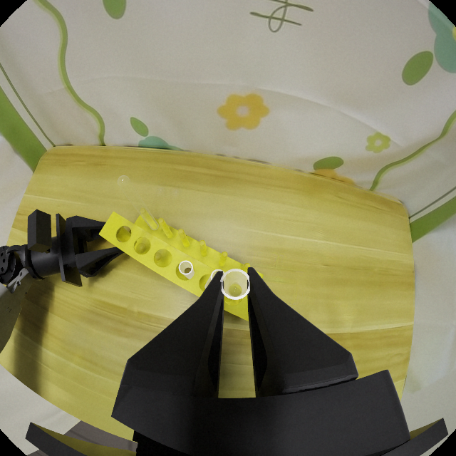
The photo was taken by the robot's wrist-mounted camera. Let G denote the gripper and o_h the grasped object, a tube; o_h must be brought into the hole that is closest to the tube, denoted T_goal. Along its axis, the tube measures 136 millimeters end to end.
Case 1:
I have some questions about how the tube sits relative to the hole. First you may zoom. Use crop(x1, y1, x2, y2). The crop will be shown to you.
crop(180, 230, 280, 330)
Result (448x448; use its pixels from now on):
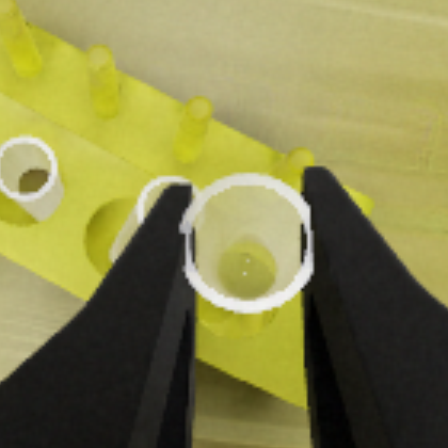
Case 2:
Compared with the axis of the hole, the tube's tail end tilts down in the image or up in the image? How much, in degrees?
Down, 1 degree
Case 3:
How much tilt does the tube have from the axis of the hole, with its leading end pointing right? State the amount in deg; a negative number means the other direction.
6
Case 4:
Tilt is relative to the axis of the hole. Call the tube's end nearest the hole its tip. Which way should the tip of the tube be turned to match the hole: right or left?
Left
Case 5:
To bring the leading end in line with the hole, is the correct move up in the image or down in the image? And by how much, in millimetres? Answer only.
Down, 6 mm
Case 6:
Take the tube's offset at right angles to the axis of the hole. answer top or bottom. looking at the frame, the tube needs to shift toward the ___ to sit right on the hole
bottom
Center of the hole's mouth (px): (236, 296)
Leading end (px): (247, 270)
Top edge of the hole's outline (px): (236, 252)
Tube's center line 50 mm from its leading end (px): (247, 265)
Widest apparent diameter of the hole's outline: 88 px
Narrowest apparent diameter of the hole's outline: 86 px
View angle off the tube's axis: 1 degree
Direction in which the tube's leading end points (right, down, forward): [0.03, 0.31, 0.95]
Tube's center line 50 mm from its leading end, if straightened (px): (276, 262)
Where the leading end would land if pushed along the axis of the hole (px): (240, 272)
